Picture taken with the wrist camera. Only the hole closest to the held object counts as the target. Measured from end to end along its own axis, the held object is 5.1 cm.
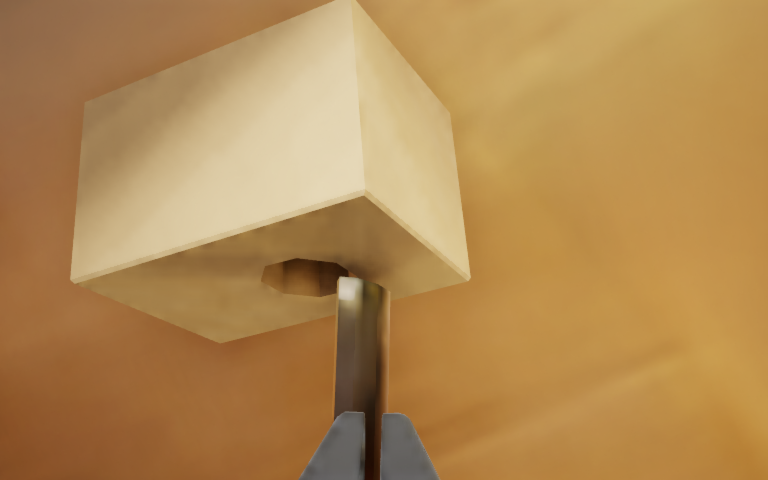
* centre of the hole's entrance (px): (309, 278)
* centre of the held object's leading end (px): (363, 282)
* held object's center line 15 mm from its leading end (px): (360, 389)
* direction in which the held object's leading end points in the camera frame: [0.02, -0.95, 0.32]
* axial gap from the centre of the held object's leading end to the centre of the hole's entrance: 1.9 mm
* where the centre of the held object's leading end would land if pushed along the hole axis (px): (363, 269)
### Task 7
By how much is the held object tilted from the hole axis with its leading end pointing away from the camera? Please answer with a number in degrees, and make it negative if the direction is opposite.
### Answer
-7
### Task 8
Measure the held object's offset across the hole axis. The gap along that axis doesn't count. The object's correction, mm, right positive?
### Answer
-7.7 mm
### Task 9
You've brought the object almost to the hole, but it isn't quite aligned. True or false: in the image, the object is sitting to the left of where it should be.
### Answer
False
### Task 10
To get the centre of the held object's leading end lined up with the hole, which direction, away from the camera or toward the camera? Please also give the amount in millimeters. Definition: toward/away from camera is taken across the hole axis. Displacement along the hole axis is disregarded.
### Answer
away, 2.1 mm
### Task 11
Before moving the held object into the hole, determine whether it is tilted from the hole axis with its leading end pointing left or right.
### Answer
right
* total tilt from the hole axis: 8°
